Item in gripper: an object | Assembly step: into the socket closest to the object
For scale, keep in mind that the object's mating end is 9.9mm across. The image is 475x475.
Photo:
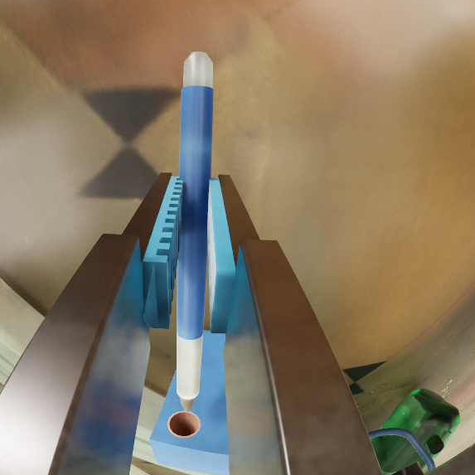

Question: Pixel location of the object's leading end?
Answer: (187,412)
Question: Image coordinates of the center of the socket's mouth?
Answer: (184,423)
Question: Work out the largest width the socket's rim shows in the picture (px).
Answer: 30 px
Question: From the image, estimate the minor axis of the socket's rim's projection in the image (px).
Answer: 24 px
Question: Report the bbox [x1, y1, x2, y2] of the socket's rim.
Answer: [169, 412, 198, 436]
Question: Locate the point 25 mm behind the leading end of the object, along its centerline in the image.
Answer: (188,379)
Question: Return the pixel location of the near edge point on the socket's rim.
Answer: (184,436)
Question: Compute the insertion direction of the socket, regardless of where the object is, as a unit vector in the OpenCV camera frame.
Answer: [0.01, 0.93, 0.36]
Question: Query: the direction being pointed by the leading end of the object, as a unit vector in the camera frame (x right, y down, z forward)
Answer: [-0.03, 0.97, 0.22]
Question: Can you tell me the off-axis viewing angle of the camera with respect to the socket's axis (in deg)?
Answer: 26 deg
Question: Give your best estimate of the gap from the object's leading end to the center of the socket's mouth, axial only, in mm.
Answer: 13.8 mm
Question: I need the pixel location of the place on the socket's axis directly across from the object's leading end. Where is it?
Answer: (183,412)
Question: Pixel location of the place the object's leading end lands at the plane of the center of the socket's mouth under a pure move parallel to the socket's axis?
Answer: (187,423)
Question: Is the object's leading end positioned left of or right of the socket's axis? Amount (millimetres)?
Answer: right, 1.9 mm
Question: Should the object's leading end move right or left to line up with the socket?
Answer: left
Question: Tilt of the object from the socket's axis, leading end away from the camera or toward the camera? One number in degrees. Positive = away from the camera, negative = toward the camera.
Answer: -8
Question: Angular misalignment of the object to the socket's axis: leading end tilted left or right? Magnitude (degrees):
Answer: left, 3 deg
